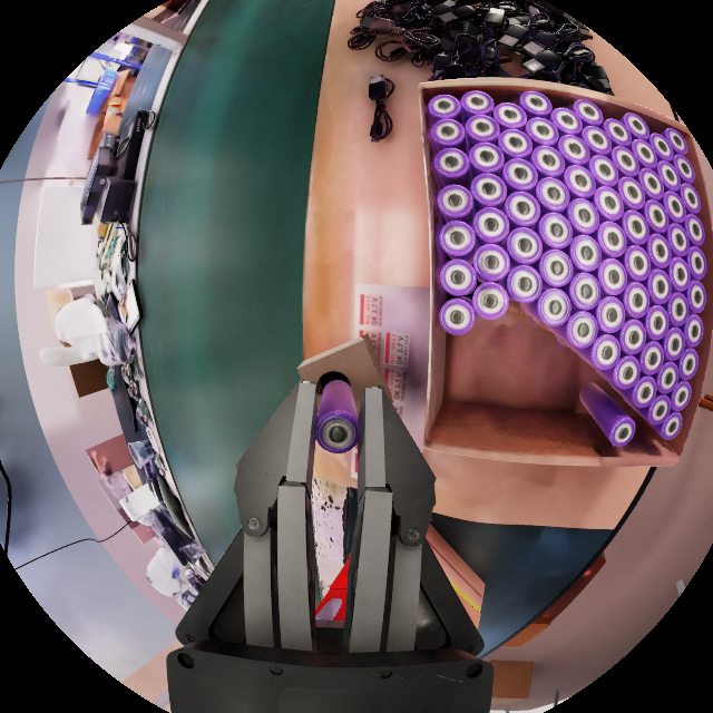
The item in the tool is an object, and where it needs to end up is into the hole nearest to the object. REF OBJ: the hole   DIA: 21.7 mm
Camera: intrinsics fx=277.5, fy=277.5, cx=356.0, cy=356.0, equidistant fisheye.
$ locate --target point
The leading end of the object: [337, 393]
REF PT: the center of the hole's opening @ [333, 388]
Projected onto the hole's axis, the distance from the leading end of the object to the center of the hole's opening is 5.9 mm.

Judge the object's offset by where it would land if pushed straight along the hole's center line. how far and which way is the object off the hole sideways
2.6 mm right
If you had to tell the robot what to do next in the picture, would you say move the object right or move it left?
I'd say move it left.
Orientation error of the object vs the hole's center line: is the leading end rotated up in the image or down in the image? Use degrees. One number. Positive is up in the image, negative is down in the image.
-1
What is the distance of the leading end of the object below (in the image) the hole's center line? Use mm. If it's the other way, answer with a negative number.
2.2
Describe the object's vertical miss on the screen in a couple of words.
Too far down
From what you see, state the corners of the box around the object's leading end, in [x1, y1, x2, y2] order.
[322, 379, 352, 408]
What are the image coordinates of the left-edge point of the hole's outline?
[316, 388]
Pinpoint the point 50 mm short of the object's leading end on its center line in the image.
[337, 421]
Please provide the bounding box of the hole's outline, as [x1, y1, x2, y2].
[316, 371, 350, 404]
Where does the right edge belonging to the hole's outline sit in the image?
[351, 387]
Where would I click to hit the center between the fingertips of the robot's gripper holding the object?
[339, 407]
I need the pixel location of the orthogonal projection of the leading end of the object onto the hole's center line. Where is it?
[333, 390]
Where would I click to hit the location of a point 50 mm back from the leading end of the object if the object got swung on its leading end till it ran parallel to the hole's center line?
[337, 422]
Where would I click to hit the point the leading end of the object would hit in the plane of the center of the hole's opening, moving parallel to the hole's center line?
[337, 391]
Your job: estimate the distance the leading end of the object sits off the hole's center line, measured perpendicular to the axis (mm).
3.4 mm
